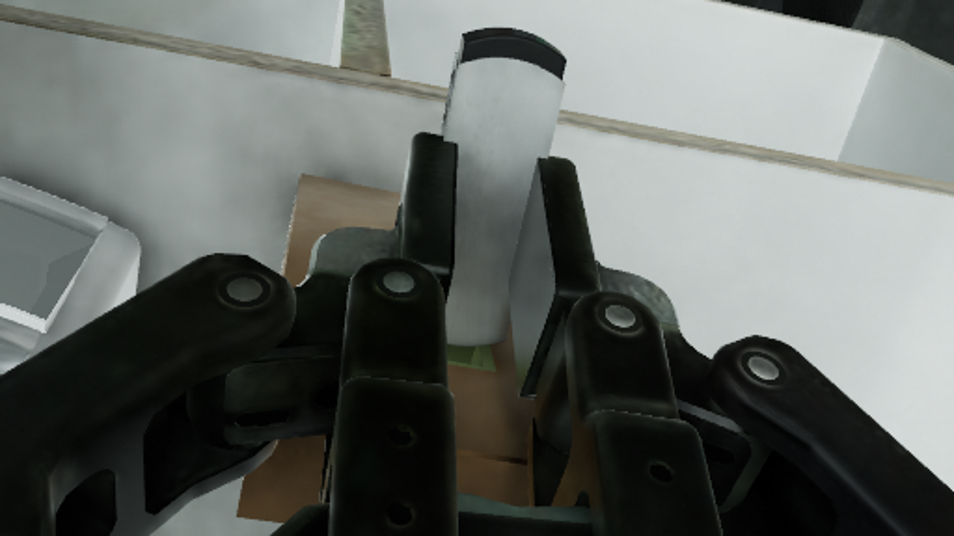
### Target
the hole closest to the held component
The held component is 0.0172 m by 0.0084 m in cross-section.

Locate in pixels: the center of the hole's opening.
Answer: (430,344)
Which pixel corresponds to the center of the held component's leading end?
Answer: (453,341)
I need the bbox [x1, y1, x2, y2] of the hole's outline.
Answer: [379, 322, 482, 366]
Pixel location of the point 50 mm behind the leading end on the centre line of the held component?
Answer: (510,69)
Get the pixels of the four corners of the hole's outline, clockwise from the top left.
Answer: (379,322), (477,339), (482,366), (379,349)
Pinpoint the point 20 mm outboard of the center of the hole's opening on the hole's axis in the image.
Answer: (456,243)
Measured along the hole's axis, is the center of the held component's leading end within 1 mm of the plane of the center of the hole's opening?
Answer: yes
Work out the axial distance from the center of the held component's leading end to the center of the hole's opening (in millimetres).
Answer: 0.4 mm
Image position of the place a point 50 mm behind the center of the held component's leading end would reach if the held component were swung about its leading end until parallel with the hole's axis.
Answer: (526,74)
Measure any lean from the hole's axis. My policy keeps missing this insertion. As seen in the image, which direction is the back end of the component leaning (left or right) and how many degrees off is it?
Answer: Left, 3 degrees
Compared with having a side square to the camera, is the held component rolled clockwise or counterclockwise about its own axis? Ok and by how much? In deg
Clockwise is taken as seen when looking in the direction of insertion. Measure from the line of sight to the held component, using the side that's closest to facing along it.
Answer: counterclockwise, 9 degrees
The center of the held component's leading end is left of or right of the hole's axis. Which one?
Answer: right
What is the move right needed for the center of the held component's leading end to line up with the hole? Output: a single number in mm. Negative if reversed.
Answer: -3.8
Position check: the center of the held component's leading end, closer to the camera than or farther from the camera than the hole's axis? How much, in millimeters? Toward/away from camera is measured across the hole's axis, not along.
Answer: farther, 2.3 mm
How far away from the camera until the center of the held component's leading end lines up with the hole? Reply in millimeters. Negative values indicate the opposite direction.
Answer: -2.3
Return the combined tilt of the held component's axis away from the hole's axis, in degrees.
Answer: 3 degrees
